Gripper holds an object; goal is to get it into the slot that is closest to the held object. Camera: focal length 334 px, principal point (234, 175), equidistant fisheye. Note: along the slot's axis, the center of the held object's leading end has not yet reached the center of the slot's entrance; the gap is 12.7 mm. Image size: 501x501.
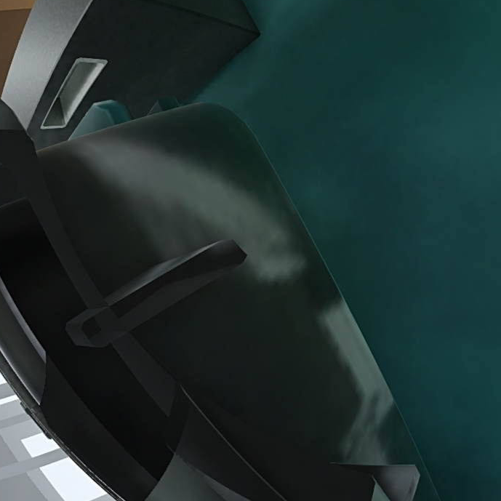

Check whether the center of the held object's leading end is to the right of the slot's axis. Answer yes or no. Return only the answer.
yes
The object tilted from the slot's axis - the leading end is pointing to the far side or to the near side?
near side
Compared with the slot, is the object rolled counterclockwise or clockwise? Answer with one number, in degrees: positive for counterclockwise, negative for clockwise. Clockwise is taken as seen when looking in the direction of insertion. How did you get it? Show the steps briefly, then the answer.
Across its leading end, its midline runs from (74, 127) to (94, 122)
Matched to the slot, that would run from (74, 127) to (95, 122)
So it's rolled about 1° clockwise
=> -1
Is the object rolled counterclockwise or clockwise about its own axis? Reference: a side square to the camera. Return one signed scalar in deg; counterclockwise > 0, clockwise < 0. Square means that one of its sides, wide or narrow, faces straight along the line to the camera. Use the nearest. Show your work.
Across its leading end, its midline runs from (74, 127) to (94, 122)
Square to the camera, that would run from (74, 130) to (96, 119)
So it's rolled about 33° clockwise
=> -33
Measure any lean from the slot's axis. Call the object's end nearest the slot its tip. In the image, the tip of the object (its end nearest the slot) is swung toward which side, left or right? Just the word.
left
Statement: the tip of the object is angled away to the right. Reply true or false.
false
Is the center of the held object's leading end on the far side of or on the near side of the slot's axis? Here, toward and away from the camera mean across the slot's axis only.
near side
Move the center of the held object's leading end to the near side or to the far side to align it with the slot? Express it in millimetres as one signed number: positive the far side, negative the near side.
6.6
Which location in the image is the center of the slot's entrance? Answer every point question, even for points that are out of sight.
(69, 97)
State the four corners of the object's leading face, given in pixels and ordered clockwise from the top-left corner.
(94, 99), (116, 95), (78, 144), (59, 150)
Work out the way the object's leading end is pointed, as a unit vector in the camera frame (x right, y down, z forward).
[-0.49, -0.87, 0.00]
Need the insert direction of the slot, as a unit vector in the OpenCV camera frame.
[-0.38, -0.91, 0.16]
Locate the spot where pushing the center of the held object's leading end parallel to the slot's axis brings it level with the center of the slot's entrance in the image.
(75, 82)
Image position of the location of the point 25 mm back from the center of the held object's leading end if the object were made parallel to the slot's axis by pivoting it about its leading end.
(114, 222)
